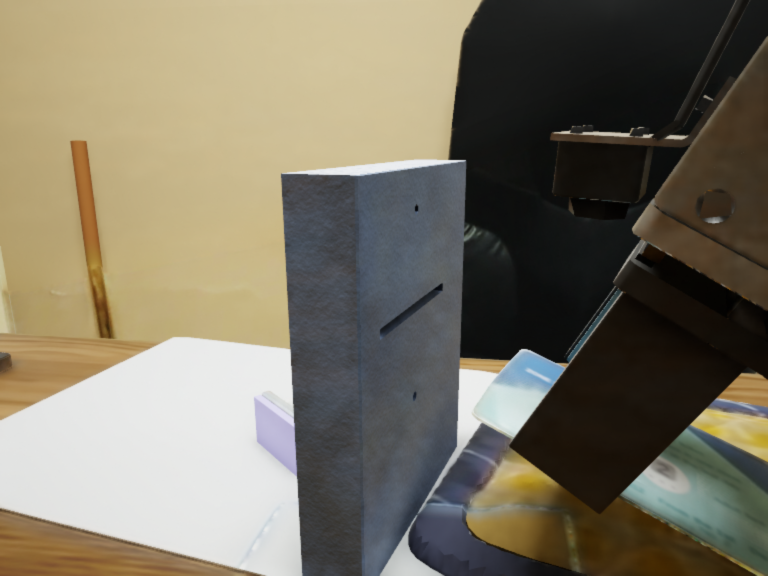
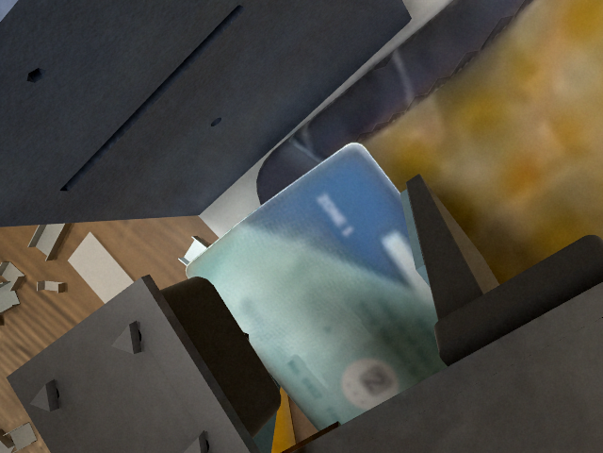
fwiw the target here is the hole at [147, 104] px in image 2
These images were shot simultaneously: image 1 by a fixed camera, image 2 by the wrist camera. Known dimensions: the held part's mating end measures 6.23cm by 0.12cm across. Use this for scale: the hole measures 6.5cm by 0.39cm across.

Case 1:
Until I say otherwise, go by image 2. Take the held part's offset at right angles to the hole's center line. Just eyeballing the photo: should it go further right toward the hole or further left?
It should go further left.
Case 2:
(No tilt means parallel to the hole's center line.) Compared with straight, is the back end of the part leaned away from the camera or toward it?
Away from the camera
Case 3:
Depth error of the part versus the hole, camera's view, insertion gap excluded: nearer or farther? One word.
farther
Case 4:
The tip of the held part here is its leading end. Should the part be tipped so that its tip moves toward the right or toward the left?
Its tip should move toward the right.
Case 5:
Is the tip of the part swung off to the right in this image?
No.
